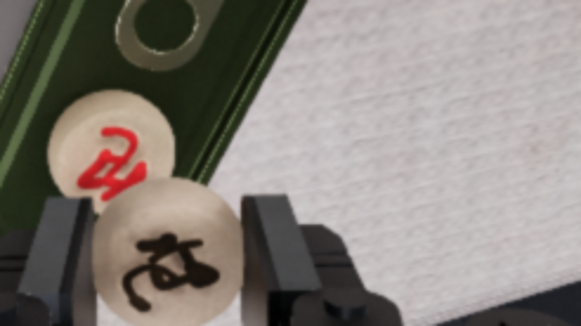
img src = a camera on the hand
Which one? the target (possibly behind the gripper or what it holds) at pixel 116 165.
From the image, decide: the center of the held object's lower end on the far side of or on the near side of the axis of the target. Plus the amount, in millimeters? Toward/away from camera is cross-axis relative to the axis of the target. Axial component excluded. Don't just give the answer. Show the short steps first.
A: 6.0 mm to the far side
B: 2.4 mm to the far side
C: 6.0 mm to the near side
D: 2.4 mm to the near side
Leading end at (167, 237), target at (116, 165)
Gap along the axis ≈ 35.4 mm
Pushed straight on, it lands at (125, 133)
Its miss has a component of 27.1 px to the near side
Scale that way ≈ 4.49 px/mm
Offset = 27.1 / 4.49 = 6.0 mm
Final answer: C
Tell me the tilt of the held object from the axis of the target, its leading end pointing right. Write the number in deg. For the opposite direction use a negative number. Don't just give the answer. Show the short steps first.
Leading end at (167, 237)
10 mm back along its center line: (168, 274)
If it were straight, that would be at (182, 274)
The difference has a component of 12.8 px left
At about 6.6 px/mm, that's 12.8 / 6.6 = 1.9 mm
Its tail end leans asin(1.9 / 10) = 11° that way, so its leading end points right
Final answer: +11
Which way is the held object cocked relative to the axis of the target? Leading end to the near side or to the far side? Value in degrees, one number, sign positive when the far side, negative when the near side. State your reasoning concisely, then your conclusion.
If it were straight, the held object would be seen about 37° from end-on
It's seen about 33° from end-on
Its tail end leans 37 - 33 = 4° to the near side, so its leading end points to the far side
Final answer: +4
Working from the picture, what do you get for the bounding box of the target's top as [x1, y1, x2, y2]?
[56, 111, 175, 217]
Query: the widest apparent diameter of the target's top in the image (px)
122 px
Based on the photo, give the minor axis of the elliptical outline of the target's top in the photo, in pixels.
103 px
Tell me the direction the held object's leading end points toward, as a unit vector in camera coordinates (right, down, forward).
[-0.02, -0.49, 0.87]
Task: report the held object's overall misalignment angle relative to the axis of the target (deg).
12°
